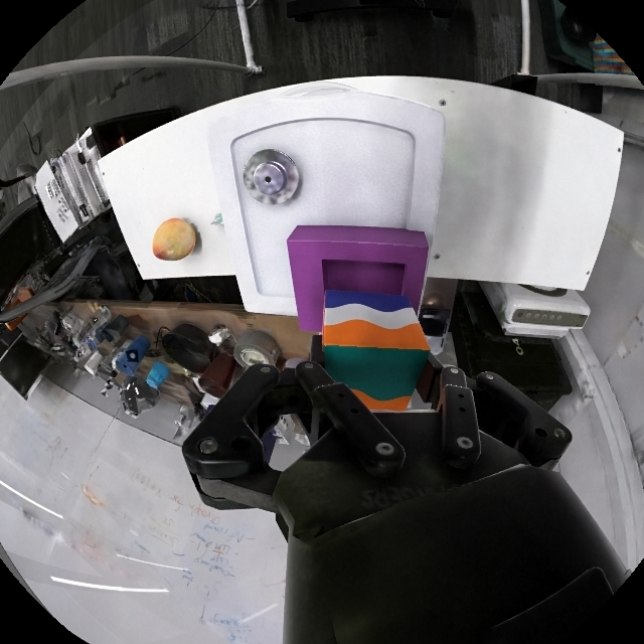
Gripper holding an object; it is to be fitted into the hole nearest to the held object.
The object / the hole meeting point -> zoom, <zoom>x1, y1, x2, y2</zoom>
<zoom>260, 200, 460, 400</zoom>
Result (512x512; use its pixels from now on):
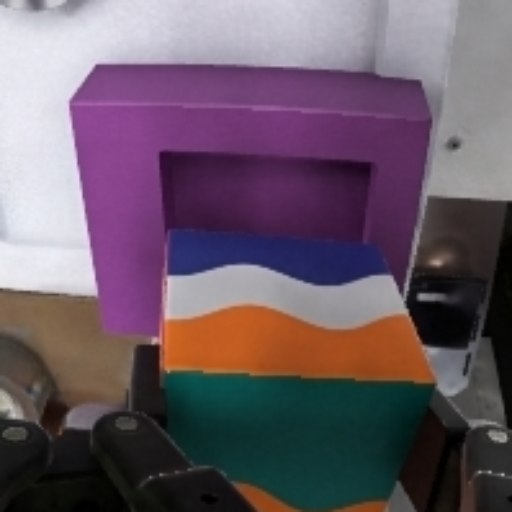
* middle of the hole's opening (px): (265, 245)
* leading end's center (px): (261, 322)
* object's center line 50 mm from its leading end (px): (279, 452)
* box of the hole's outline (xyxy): [158, 150, 378, 328]
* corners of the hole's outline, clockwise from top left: (158, 150), (378, 162), (355, 328), (170, 313)
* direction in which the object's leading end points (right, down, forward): [0.03, -0.58, 0.82]
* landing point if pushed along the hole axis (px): (268, 263)
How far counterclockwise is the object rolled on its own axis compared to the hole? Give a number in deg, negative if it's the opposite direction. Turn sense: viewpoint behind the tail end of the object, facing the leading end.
-6
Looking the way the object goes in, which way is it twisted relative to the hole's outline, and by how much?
Clockwise, 6°
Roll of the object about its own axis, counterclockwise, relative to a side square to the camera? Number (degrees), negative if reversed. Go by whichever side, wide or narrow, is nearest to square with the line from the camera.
-15
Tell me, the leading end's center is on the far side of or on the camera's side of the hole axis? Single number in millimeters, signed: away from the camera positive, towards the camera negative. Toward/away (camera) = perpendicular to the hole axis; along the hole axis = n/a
6.8
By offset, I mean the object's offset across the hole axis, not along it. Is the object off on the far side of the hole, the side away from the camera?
Yes
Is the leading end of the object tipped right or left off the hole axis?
left
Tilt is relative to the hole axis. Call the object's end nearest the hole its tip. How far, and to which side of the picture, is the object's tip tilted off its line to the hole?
9° to the left
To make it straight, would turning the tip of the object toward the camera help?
Yes
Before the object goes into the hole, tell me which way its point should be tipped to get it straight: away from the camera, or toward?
Toward
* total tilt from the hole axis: 12 deg
